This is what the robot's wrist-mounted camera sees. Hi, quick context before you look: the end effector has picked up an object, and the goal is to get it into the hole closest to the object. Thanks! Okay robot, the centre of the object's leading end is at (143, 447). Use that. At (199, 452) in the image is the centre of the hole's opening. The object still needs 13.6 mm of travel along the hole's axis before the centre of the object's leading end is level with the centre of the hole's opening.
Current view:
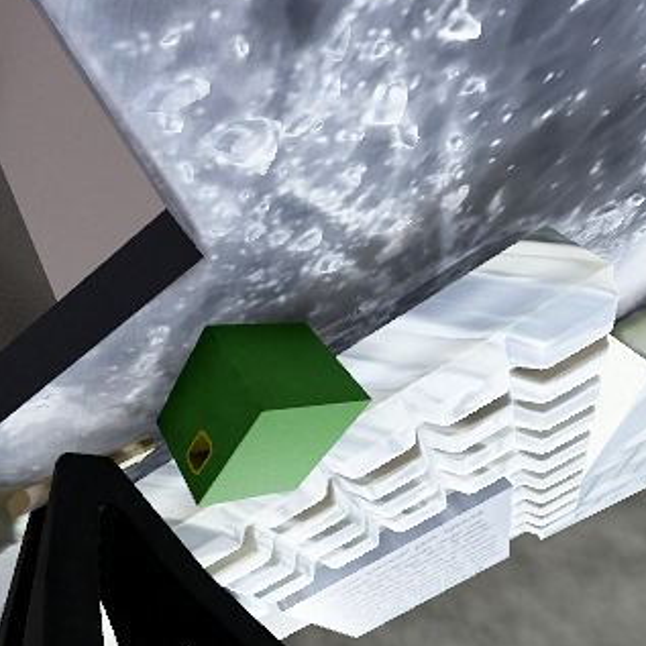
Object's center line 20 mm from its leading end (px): (93, 470)
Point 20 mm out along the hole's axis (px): (134, 461)
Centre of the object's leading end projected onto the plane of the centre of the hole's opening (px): (185, 442)

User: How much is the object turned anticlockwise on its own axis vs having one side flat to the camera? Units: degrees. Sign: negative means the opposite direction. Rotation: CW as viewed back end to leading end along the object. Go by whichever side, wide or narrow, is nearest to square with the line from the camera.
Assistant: +12

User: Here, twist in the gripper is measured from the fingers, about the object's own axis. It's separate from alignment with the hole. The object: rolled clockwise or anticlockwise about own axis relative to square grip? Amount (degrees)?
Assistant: 6° clockwise

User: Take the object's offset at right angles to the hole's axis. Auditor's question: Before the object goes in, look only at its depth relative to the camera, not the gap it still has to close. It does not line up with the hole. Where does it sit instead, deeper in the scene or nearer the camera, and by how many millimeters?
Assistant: Deeper in the scene, 5.9 mm

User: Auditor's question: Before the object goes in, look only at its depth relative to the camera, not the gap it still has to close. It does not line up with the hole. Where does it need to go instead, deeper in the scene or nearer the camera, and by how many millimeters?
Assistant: Nearer the camera, 5.9 mm

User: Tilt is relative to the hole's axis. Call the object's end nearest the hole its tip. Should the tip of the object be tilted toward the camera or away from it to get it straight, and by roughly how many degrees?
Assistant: Toward the camera, 20°

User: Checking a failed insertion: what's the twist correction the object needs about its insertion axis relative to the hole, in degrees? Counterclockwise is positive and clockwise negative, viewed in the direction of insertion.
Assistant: 10°

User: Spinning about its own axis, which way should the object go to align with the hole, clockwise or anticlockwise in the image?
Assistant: It should go anticlockwise.

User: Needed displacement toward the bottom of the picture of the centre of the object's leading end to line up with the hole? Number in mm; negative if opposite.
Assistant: +3.1

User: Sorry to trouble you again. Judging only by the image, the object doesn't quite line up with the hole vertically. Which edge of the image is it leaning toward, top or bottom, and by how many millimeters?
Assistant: Top, 3.1 mm
